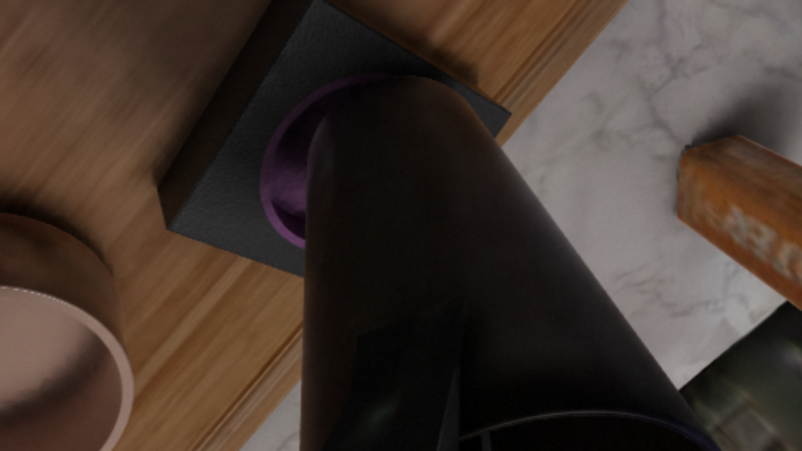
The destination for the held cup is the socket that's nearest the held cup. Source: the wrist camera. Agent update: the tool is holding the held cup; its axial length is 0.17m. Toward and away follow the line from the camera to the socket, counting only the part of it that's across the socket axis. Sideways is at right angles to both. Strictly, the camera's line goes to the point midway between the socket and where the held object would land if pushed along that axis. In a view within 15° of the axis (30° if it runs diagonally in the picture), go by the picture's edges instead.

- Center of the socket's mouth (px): (356, 167)
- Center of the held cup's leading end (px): (395, 157)
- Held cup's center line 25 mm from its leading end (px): (405, 189)
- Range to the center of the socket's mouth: 30.1 cm
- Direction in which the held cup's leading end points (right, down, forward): [-0.14, -0.44, 0.88]
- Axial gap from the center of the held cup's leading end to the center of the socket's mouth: 9.8 mm
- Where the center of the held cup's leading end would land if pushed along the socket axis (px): (386, 146)

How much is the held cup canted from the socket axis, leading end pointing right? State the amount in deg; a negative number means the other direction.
+12

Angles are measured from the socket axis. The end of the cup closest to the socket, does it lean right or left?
It leans right.
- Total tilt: 14°
